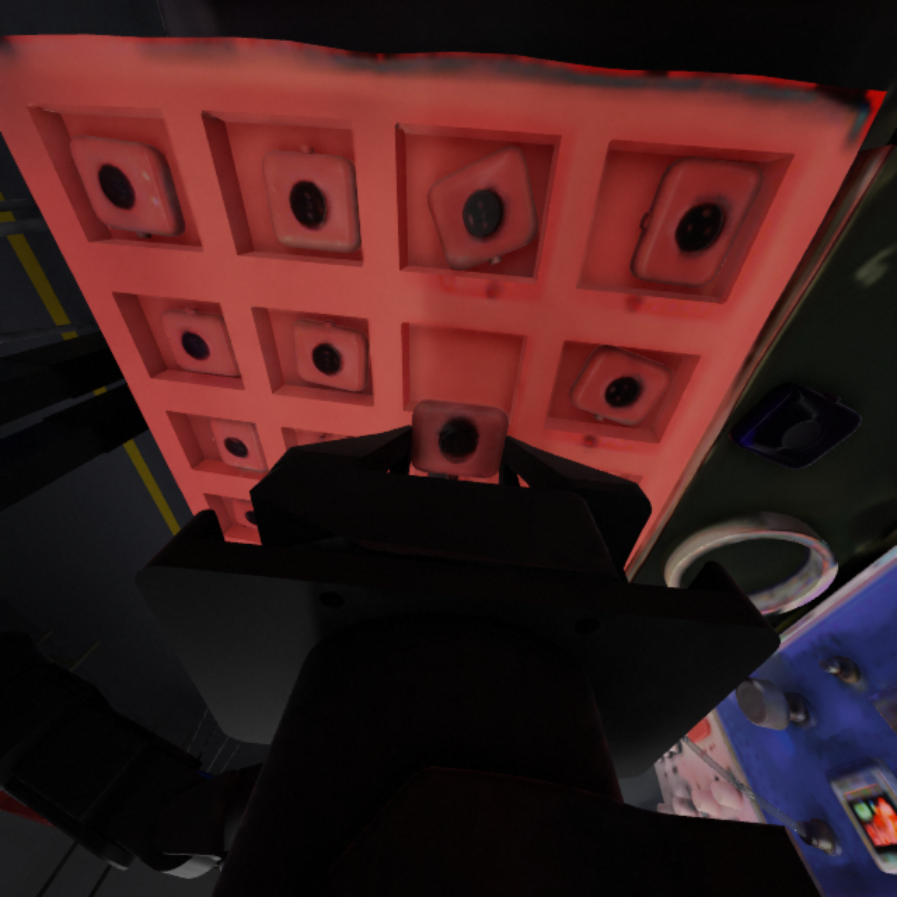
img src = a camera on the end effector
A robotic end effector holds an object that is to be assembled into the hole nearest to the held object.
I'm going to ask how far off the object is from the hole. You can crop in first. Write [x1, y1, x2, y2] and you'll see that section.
[360, 280, 600, 520]
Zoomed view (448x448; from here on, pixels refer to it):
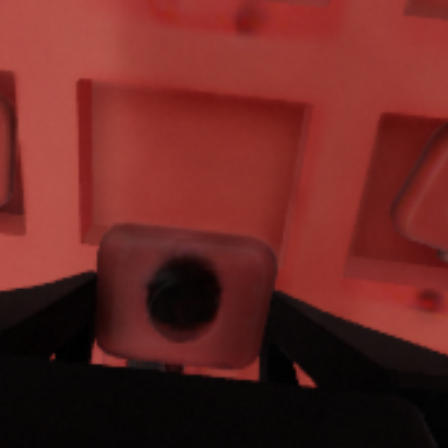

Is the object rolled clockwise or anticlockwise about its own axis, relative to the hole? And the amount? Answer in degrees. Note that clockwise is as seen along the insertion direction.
1° clockwise

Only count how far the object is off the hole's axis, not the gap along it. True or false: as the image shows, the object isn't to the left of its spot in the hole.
True

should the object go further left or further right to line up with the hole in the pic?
further left

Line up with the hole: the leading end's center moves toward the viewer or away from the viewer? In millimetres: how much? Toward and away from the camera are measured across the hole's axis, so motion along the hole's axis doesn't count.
13 mm toward

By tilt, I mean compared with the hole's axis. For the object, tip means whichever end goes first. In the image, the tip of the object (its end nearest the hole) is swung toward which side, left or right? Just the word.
left

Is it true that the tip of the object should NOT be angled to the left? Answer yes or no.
yes

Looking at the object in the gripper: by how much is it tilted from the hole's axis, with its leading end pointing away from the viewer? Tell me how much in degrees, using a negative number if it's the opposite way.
4
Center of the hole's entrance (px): (186, 179)
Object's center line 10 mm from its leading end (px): (181, 312)
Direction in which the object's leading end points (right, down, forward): [0.05, -0.51, 0.86]
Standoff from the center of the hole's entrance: 35 mm
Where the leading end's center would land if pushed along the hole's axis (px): (197, 228)
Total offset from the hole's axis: 15 mm
